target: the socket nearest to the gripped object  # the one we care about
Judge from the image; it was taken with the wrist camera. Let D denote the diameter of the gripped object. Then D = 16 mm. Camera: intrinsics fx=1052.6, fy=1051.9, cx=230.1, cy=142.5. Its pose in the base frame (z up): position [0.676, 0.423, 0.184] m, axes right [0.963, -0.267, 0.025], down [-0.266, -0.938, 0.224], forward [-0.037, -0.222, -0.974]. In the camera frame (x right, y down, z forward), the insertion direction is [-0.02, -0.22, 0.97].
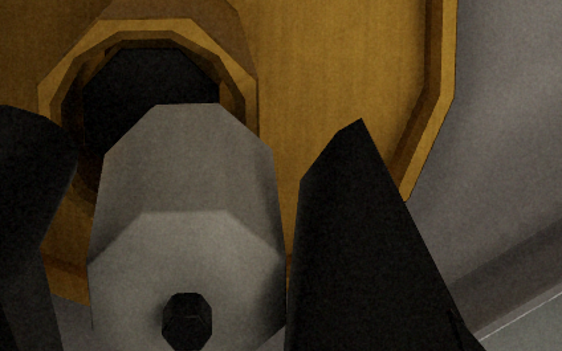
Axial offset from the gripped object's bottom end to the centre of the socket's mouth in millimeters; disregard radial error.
Unclear when looking along the axis: roughly 0 to 10 mm. A side view would help.
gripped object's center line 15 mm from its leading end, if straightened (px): (187, 210)
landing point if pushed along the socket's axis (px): (190, 154)
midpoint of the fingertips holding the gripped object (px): (190, 182)

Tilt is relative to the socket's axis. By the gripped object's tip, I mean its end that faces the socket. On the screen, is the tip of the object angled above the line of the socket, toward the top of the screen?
Yes

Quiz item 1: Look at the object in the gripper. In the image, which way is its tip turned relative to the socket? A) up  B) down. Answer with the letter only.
A
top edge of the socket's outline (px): (146, 34)
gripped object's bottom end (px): (190, 167)

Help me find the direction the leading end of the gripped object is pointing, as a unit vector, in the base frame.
[0.06, 0.24, -0.97]
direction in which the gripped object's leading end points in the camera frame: [-0.02, -0.46, 0.89]

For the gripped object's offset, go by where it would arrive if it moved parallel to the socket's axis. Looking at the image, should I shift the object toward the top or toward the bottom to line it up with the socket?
Shift it toward the top of the image.

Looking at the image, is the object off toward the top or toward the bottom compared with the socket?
It's off toward the bottom of the image.
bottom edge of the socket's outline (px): (150, 217)

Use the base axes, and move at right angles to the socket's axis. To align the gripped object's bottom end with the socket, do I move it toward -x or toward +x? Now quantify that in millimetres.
-x, 3.4 mm

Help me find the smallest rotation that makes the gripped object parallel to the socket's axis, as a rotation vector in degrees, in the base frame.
[-14, 4, 0]
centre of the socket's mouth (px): (148, 127)
